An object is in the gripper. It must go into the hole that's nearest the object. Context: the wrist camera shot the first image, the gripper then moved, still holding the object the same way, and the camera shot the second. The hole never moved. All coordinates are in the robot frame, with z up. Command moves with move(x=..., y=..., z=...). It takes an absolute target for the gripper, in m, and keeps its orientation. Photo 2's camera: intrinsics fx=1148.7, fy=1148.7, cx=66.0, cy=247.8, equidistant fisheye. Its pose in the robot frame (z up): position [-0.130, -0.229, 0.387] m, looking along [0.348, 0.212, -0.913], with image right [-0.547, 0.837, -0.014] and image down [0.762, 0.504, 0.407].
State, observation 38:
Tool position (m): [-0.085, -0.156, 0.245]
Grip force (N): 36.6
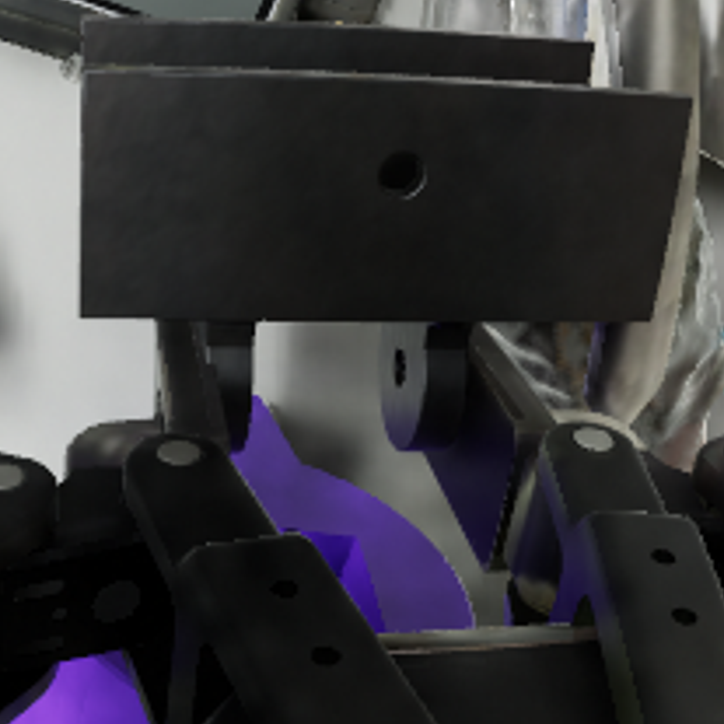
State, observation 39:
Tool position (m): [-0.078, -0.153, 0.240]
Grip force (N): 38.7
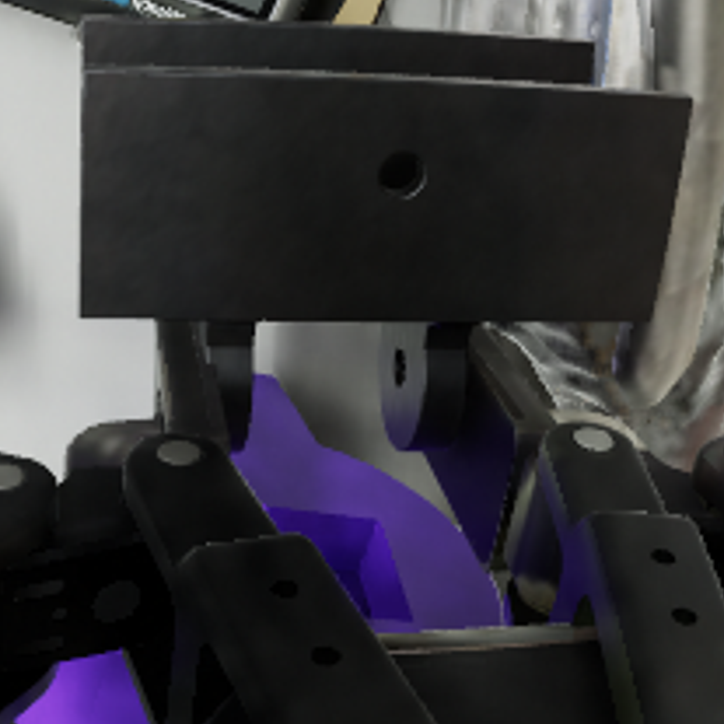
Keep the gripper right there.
move(x=-0.078, y=-0.153, z=0.240)

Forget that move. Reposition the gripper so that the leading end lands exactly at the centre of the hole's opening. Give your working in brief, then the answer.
Now at [-0.078, -0.153, 0.240]
Move by [0.019, 0.010, 0.001]
x: -0.078 + 0.019 = -0.059
y: -0.153 + 0.010 = -0.143
z: 0.240 + 0.001 = 0.241
=> move(x=-0.059, y=-0.143, z=0.241)

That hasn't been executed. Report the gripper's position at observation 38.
[-0.085, -0.156, 0.245]
